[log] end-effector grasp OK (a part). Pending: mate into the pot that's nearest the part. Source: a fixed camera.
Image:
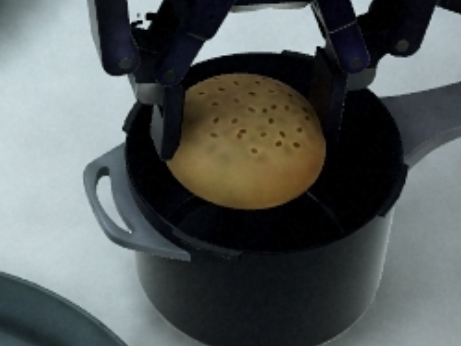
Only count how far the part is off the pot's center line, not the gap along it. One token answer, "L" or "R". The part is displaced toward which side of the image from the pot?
L

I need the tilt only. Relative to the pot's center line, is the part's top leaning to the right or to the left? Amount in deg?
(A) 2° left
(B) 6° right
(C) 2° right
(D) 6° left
B

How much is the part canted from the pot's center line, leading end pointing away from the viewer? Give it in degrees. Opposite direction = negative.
-1

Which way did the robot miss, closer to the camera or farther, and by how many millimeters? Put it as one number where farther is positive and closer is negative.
-4 mm

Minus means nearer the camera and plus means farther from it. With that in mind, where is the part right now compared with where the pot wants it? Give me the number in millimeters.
-4 mm
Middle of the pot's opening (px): (262, 148)
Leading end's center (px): (242, 148)
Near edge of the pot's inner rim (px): (258, 253)
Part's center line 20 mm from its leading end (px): (249, 114)
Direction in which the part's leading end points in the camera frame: [-0.03, 0.68, 0.73]
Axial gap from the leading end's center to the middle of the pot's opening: 4 mm
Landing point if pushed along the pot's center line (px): (242, 155)
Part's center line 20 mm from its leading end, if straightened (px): (244, 114)
